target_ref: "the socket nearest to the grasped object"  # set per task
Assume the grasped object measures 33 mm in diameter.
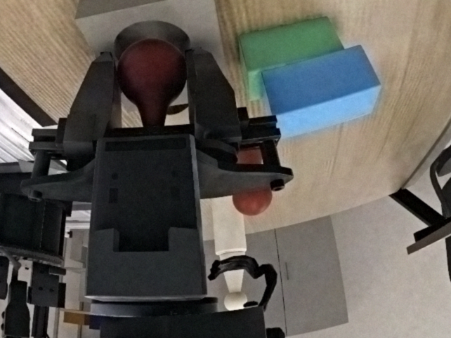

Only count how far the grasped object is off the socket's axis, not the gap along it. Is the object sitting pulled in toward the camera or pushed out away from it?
Pushed out away from the camera, 1.8 mm.
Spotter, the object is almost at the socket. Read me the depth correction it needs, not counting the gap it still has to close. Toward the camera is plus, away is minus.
+1.8 mm
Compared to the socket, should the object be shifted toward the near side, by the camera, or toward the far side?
Toward the near side, 1.8 mm.
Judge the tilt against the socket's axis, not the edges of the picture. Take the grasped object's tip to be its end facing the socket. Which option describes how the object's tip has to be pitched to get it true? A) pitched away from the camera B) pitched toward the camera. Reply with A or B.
B
